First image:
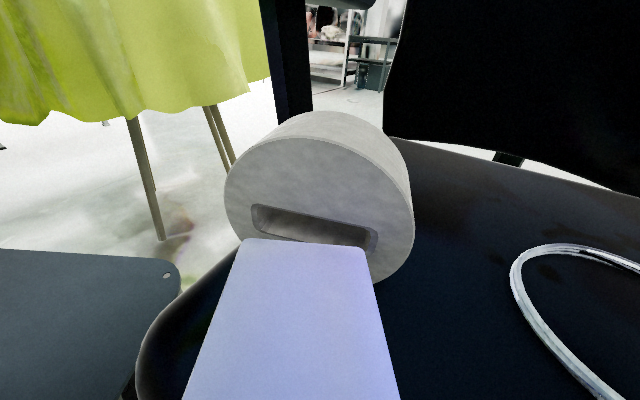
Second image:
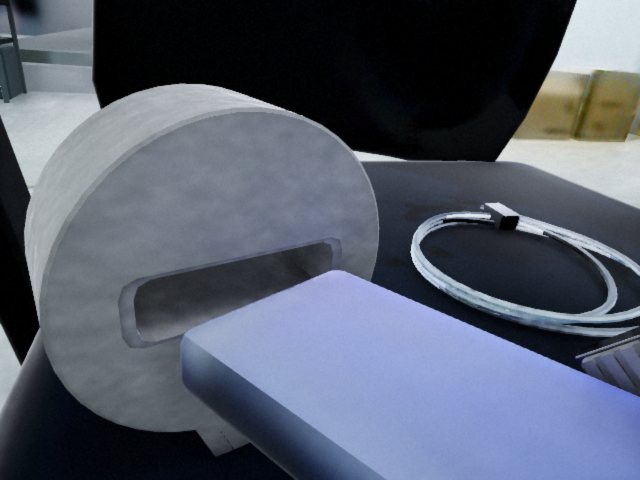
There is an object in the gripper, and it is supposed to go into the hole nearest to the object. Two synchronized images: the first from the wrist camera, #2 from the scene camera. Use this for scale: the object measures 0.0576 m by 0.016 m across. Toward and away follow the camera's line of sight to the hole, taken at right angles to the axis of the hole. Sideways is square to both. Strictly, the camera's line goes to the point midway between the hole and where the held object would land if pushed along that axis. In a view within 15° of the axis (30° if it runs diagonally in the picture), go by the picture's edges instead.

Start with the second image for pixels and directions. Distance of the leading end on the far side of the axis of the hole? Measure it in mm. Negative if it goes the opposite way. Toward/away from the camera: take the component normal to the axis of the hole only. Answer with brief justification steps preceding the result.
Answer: The second image: leading end at (267, 315), hole at (245, 288)
The first image: leading end at (303, 250), hole at (310, 230)
Let g be the gap along the axis, d the offset away from the second image's camera, and s the offset to the right in the second image
s ≈ -0.8 mm
In the second image it looks 9.4 mm out along the axis: 0.65 g + 0.76 d = 9.4
In the first image it looks 0.6 mm across the axis (right is positive): 0.76 d + 0.65 s = 0.6
Solving: g = 12.7 mm, d = 1.5 mm
Final answer: 1.5

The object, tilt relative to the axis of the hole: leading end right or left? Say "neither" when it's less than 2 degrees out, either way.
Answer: Left

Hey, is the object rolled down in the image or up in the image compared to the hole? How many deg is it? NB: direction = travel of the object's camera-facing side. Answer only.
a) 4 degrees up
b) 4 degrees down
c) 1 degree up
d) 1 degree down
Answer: a

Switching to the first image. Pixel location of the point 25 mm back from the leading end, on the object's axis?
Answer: (301, 299)

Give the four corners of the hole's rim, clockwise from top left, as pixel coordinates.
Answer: (255, 204), (372, 230), (365, 256), (259, 230)

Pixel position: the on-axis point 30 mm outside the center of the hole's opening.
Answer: (290, 278)

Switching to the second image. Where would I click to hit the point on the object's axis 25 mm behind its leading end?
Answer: (341, 358)

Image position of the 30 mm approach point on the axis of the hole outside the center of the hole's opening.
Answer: (301, 347)

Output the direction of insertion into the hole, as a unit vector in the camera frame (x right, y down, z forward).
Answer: [-0.56, -0.39, 0.73]

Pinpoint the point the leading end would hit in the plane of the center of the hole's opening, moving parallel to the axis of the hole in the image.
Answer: (246, 292)

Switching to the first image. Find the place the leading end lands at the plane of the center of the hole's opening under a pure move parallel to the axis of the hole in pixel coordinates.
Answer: (311, 232)

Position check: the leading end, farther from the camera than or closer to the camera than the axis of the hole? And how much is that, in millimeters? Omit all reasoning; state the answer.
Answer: 1.5 mm farther
